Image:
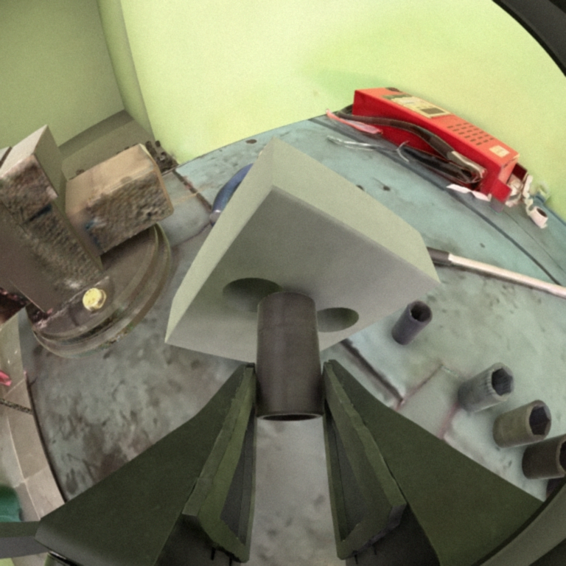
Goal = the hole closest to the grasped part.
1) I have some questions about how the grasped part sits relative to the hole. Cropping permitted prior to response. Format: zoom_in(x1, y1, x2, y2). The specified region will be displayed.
zoom_in(190, 210, 410, 430)
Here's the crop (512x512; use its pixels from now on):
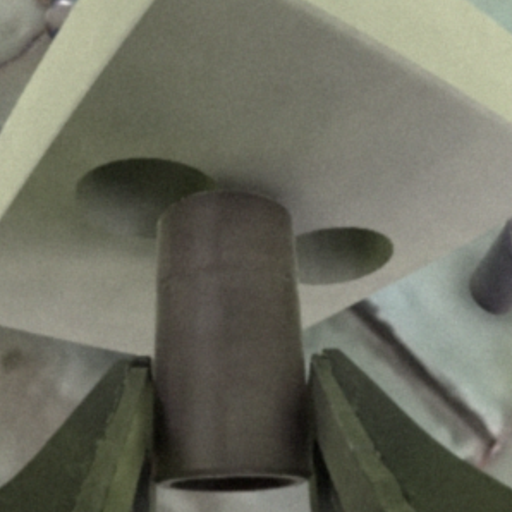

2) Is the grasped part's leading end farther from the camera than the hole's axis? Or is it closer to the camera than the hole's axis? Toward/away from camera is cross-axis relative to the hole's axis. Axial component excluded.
Farther
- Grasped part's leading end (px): (225, 222)
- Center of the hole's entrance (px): (148, 202)
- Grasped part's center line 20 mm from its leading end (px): (228, 337)
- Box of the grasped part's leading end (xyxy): [157, 185, 292, 253]
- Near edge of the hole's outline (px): (144, 157)
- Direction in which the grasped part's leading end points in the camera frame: [-0.02, -0.82, 0.58]
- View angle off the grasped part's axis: 59.5 degrees
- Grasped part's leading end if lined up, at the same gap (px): (148, 208)
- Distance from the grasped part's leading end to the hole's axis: 13 mm
